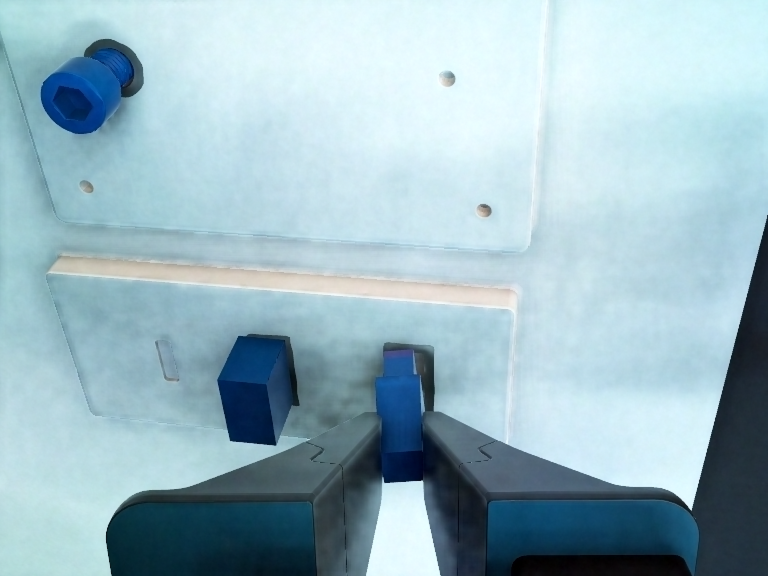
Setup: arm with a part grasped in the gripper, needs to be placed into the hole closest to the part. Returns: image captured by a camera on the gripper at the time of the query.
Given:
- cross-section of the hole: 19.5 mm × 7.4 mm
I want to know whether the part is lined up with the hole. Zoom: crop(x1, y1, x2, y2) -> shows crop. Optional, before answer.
crop(280, 240, 540, 500)
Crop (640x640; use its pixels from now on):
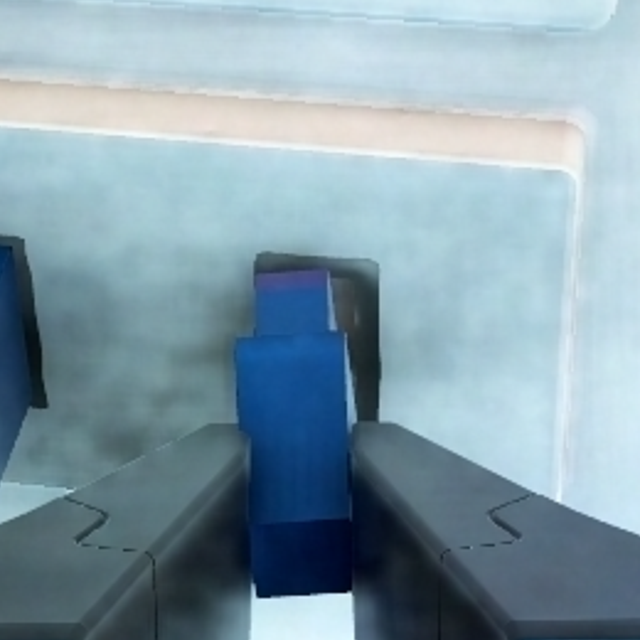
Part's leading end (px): (302, 342)

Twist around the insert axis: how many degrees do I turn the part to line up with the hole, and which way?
4°, clockwise

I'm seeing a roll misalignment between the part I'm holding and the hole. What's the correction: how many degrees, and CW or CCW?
4° CW
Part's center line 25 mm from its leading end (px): (302, 549)
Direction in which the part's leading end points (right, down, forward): [0.02, -0.63, 0.78]

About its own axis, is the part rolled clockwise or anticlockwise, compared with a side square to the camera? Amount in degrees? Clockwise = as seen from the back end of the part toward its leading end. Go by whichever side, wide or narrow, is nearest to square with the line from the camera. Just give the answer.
Anticlockwise, 6°

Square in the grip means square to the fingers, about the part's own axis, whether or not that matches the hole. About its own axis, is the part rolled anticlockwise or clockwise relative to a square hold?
Anticlockwise

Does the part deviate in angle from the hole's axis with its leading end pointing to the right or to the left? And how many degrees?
Left, 9°

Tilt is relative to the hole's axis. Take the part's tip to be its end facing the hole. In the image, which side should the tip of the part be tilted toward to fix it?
Right
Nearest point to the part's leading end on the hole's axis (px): (302, 419)
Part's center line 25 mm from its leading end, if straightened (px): (255, 539)
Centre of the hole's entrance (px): (319, 349)
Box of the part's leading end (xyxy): [255, 268, 347, 412]

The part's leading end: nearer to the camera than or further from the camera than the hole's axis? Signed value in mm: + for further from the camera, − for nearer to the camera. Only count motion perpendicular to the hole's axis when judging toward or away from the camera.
-10.0

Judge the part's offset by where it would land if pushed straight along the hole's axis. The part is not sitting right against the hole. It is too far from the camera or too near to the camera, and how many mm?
Too near to the camera, by 10.0 mm.
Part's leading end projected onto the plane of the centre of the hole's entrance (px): (319, 272)
